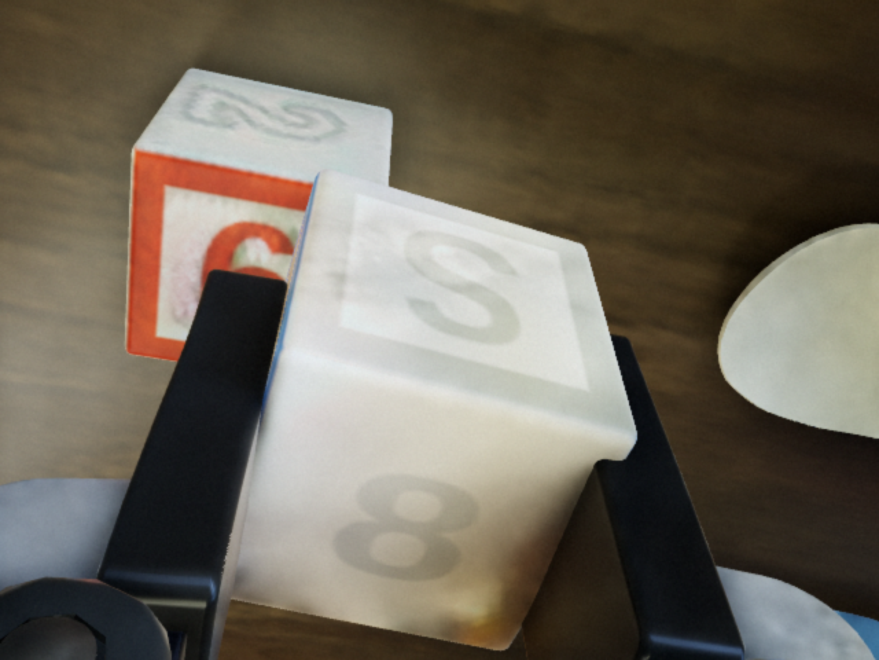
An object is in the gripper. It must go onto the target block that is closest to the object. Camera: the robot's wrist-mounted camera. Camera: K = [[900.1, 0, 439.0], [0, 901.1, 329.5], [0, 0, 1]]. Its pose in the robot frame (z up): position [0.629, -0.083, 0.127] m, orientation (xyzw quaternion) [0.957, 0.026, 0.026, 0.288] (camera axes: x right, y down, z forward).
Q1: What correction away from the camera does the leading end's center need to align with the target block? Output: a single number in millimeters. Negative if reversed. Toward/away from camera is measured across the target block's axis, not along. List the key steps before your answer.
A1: Leading end at [413, 316], target block at [248, 280]
Gap along the axis ≈ 14.3 mm
Pushed straight on, it lands at [412, 253]
Its miss has a component of 49.6 px towards the camera
Scale that way ≈ 7.09 px/mm
Offset = 49.6 / 7.09 = 7.0 mm
Answer: 7.0
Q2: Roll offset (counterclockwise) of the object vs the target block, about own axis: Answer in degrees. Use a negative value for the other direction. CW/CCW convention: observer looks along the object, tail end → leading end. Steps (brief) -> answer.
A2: Across its leading end, its midline runs from [284, 281] to [535, 349]
Matched to the target block, that would run from [282, 293] to [540, 338]
So it's rolled about 6° clockwise
Answer: -6
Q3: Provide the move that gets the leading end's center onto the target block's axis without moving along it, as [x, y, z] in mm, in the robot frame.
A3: [-20.0, -4.7, 0.0]
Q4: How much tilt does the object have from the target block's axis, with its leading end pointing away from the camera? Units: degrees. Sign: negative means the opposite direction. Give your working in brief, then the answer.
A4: If it were straight, the object would be seen about 33° from end-on
It's seen about 34° from end-on
Its tail end leans 34 - 33 = 1° away from the camera, so its leading end points towards the camera
Answer: -1
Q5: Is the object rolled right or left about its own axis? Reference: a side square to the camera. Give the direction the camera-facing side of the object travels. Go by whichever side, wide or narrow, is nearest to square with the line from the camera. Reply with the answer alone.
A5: Right
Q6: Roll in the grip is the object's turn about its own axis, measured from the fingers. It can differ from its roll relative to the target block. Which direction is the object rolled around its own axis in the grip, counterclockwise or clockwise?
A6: Clockwise
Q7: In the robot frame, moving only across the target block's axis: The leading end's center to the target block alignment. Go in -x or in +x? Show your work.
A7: Move right ≈ -19.3 mm, along [0.99, -0.12, 0.00]
Move away from the camera ≈ 7.0 mm, along [-0.12, -0.99, 0.00]
x: -19.3 × 0.99 + 7.0 × -0.12 = -19.9 mm
Answer: -x
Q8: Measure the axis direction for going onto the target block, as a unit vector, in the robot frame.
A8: [0.00, 0.00, -1.00]
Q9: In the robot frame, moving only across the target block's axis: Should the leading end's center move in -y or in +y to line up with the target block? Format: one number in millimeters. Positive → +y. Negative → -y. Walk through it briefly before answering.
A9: Move right ≈ -19.3 mm, along [0.99, -0.12, 0.00]
Move away from the camera ≈ 7.0 mm, along [-0.12, -0.99, 0.00]
y: -19.3 × -0.12 + 7.0 × -0.99 = -4.6 mm
Answer: -4.6
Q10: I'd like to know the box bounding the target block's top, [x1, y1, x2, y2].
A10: [121, 144, 390, 393]
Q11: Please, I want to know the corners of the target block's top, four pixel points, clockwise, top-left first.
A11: [128, 144], [390, 193], [348, 393], [121, 358]
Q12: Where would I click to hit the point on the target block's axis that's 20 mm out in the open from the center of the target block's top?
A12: [221, 376]
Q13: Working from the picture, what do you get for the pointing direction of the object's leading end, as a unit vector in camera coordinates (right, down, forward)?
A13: [-0.02, -0.57, 0.82]
